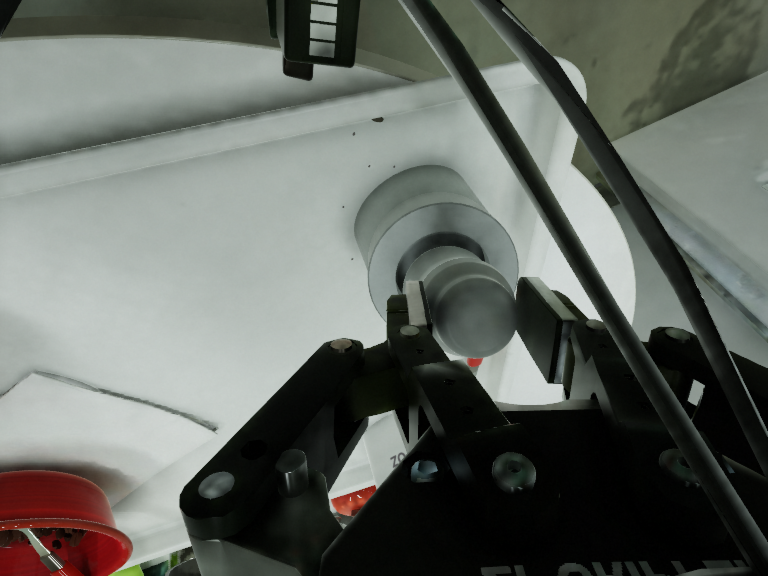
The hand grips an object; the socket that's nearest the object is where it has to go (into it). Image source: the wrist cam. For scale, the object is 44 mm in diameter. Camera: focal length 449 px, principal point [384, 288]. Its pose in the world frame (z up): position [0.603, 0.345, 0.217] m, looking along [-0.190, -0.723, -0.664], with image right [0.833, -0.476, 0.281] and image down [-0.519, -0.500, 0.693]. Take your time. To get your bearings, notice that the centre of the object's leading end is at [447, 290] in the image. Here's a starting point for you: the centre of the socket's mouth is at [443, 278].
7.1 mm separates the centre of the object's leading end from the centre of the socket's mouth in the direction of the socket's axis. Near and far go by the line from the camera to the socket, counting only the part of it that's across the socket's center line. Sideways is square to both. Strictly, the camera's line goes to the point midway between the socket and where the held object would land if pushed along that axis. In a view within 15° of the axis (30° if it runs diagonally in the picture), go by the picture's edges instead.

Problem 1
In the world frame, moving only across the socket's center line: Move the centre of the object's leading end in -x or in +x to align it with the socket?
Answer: +x
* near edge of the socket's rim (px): [426, 235]
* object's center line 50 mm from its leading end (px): [467, 309]
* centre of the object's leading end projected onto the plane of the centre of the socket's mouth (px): [444, 285]
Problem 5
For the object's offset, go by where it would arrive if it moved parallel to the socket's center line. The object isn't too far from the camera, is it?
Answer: Yes, it is.
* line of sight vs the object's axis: 12°
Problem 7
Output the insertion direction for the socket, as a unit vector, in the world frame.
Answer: [0.00, -0.47, -0.89]
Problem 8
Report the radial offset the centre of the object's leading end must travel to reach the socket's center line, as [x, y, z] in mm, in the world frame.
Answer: [1.3, 3.3, -1.7]
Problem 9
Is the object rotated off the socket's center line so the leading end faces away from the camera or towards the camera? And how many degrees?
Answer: away, 14°
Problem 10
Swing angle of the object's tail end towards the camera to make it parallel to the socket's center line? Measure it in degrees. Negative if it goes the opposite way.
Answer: -14
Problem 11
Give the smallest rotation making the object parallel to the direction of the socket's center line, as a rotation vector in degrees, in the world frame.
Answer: [12, -7, 3]
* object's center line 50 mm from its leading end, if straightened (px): [467, 340]
